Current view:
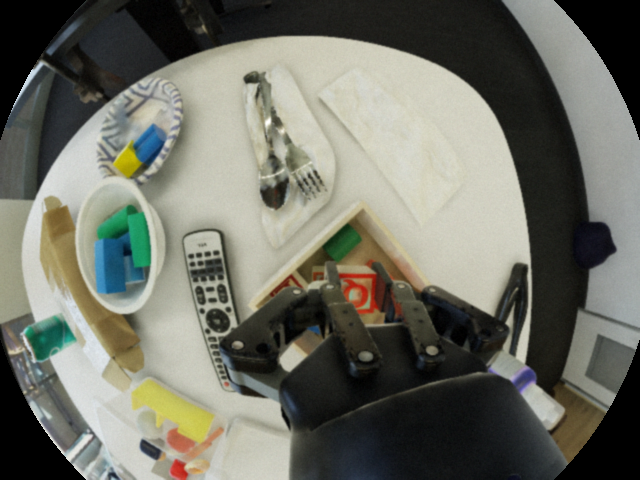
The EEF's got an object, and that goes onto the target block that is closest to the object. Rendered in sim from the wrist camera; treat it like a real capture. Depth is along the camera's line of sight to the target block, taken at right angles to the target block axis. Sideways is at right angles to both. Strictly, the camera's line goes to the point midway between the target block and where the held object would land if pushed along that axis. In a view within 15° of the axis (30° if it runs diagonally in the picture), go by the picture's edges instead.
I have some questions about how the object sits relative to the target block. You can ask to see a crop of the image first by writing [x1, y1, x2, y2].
[300, 220, 400, 320]
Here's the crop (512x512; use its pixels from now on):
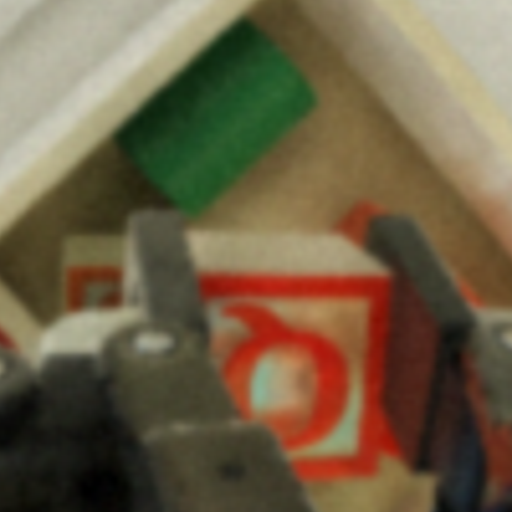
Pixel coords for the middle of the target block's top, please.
(143, 341)
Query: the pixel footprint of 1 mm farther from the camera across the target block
5.0
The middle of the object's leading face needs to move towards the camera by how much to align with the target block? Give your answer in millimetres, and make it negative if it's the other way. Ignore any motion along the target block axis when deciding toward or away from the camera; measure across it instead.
-5.3
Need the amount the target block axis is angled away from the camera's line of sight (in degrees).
17°
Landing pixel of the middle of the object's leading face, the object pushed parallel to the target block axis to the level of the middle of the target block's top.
(215, 277)
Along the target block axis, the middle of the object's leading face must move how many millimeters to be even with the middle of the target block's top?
Hard to tell from this far: about 16 to 39 mm. A closer look would settle it.
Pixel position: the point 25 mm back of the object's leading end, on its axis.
(277, 370)
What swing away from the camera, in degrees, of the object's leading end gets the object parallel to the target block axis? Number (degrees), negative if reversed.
0
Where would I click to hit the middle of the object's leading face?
(246, 324)
